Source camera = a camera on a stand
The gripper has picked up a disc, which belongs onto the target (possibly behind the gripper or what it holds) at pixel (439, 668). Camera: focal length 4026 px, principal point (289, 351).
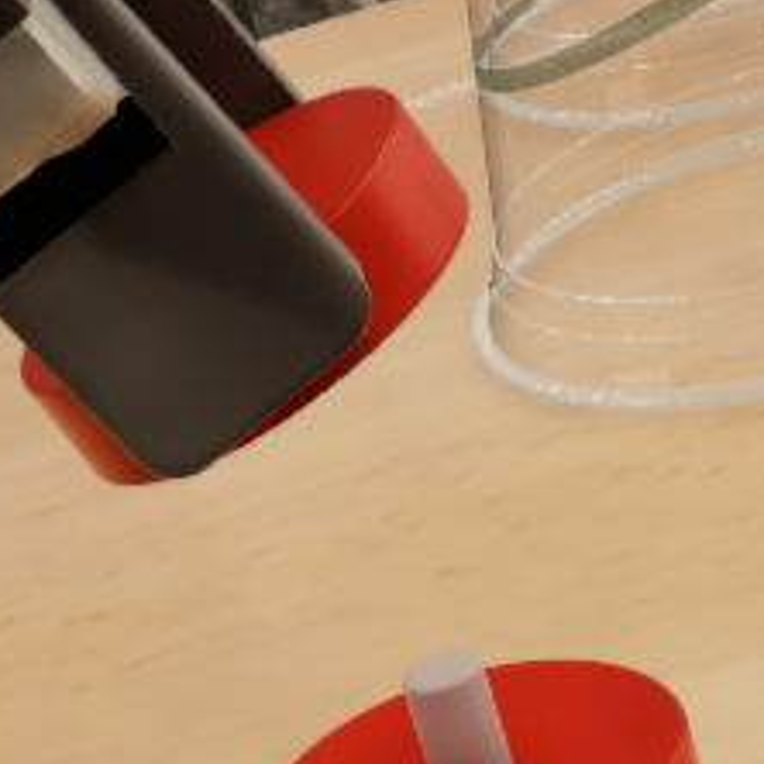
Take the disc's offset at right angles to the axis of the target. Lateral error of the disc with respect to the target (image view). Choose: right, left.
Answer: Left
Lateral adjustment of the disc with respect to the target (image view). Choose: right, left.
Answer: Right
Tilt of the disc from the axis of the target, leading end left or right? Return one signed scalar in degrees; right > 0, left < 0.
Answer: 19
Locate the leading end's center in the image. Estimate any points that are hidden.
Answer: (281, 332)
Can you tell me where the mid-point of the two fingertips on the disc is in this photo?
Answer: (262, 309)
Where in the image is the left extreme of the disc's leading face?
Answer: (94, 467)
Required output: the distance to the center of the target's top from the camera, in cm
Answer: 33.1 cm
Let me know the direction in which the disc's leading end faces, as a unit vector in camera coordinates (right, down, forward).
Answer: [0.58, 0.75, 0.31]
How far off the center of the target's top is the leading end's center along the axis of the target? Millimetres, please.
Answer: 32 mm
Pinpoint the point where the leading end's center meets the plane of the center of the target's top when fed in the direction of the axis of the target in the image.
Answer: (392, 681)
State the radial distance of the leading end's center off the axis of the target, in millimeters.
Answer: 4 mm
